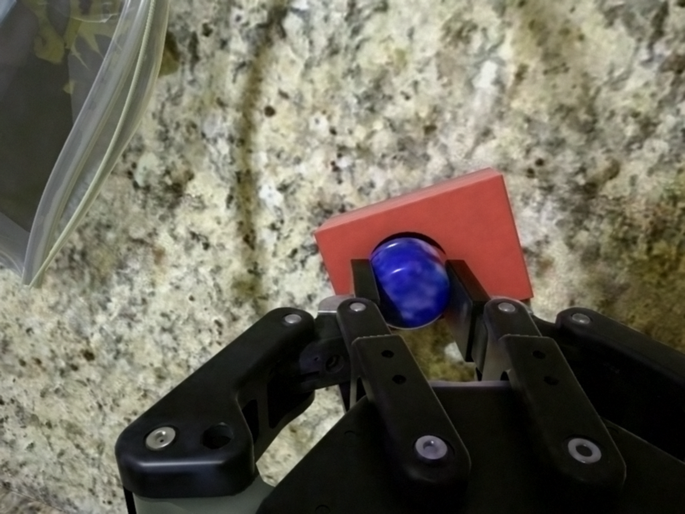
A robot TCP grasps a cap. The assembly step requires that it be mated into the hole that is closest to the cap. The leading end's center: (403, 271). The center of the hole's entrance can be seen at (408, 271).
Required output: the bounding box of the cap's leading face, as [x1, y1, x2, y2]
[364, 237, 442, 302]

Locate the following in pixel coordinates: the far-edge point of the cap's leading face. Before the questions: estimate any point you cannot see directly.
(397, 303)

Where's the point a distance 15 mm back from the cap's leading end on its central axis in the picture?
(409, 293)

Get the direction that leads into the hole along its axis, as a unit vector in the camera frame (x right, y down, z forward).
[0.17, -0.27, 0.95]

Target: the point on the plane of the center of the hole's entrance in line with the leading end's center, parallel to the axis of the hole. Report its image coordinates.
(404, 264)

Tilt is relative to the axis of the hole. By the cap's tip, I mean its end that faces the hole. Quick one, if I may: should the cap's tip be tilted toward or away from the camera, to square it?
Away

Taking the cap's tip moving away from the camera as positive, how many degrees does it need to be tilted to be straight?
14°

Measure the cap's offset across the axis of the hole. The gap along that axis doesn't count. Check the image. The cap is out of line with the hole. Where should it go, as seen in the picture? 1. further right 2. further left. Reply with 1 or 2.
1

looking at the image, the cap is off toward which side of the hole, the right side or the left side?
the left side

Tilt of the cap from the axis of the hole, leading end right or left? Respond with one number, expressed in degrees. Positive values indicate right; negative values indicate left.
-12

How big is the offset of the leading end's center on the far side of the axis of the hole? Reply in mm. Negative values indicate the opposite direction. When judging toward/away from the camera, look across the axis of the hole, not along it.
-3.0

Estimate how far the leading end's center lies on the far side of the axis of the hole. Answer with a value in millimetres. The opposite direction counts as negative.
-3.0
